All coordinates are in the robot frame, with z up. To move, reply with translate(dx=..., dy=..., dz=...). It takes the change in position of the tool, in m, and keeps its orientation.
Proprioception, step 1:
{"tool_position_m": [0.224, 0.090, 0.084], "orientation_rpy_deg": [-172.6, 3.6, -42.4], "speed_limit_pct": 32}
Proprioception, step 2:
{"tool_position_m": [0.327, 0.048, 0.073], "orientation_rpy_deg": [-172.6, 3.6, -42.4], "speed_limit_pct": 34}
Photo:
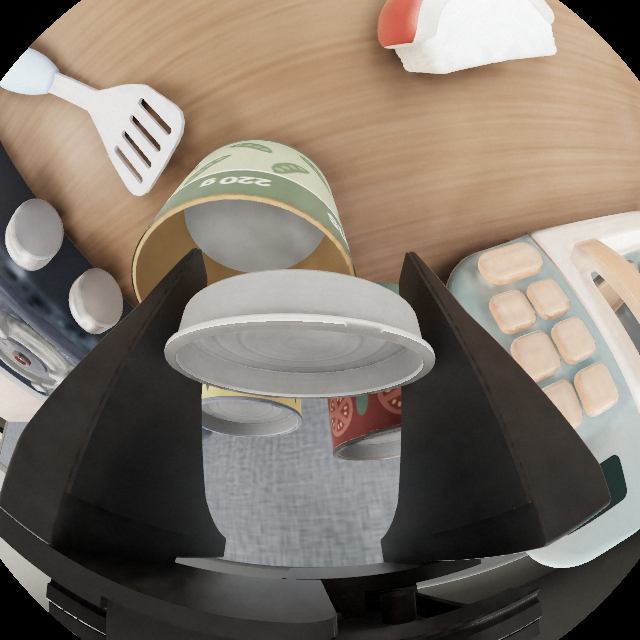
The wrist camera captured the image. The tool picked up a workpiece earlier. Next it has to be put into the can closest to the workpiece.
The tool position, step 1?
[0.224, 0.090, 0.084]
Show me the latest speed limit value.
34%
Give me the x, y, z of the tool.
[0.327, 0.048, 0.073]
